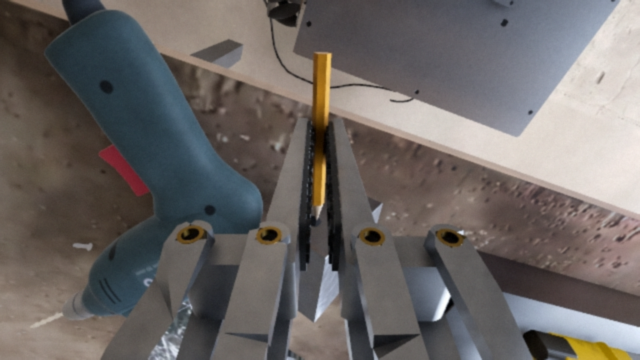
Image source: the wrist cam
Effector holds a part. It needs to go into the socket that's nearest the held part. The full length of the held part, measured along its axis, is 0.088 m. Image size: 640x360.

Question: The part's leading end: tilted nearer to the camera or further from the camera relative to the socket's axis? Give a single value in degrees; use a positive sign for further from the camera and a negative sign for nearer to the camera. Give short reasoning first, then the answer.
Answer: If it were straight, the part would be seen about 52° from end-on
It's seen about 53° from end-on
Its back end leans 53 - 52 = 1° further from the camera, so its leading end points nearer to the camera
Answer: -1
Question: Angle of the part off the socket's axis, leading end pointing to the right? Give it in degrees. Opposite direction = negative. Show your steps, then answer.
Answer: Leading end at (316, 220)
50 mm back along its center line: (319, 137)
If it were straight, that would be at (328, 138)
The difference has a component of 9.3 px to the left
At about 2.06 px/mm, that's 9.3 / 2.06 = 4.5 mm
Its back end leans asin(4.5 / 50) = 5° that way, so its leading end points to the right
Answer: +5
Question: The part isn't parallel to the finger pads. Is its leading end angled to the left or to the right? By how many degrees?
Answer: 1° left
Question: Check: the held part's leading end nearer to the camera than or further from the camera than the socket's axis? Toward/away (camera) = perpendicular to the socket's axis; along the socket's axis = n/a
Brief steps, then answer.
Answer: Leading end at (316, 220), socket at (311, 220)
Gap along the axis ≈ 2.8 mm
Pushed straight in, it lands at (316, 224)
Its miss has a component of 2.6 px nearer to the camera
Scale that way ≈ 1.09 px/mm
Offset = 2.6 / 1.09 = 2.4 mm
Answer: nearer
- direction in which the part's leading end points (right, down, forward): [-0.03, 0.87, 0.48]
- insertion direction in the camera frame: [-0.12, 0.85, 0.51]
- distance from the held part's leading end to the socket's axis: 3.5 mm
